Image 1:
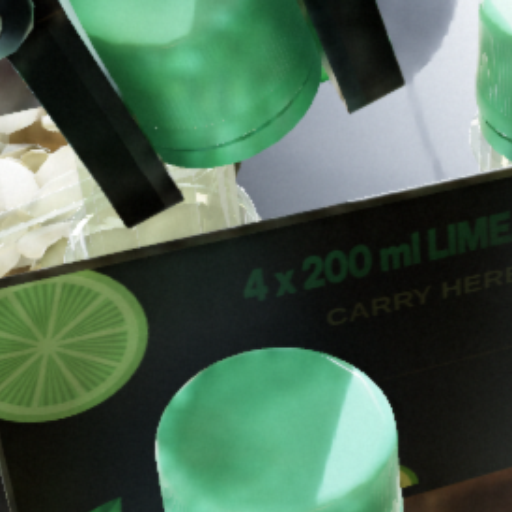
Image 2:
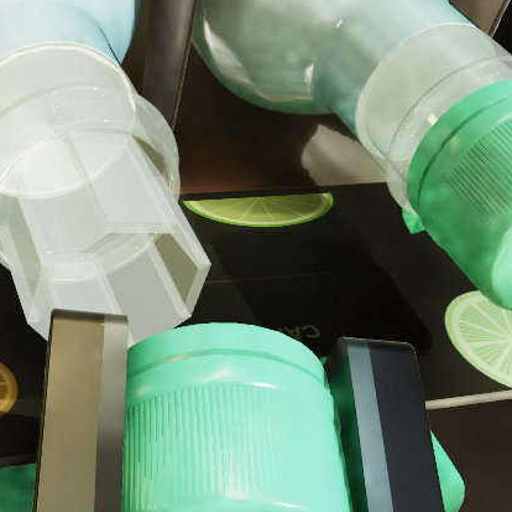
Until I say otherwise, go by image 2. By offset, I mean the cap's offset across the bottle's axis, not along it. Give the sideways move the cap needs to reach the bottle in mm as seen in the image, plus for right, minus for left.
-4 mm

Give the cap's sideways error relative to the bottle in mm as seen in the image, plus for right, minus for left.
+4 mm

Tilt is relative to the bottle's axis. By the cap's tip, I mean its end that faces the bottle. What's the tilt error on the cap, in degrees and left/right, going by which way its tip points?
17° right

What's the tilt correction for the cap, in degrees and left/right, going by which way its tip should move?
17° left

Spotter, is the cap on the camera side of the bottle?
No

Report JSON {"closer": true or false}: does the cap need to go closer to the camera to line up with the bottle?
{"closer": true}

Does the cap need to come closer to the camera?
Yes.
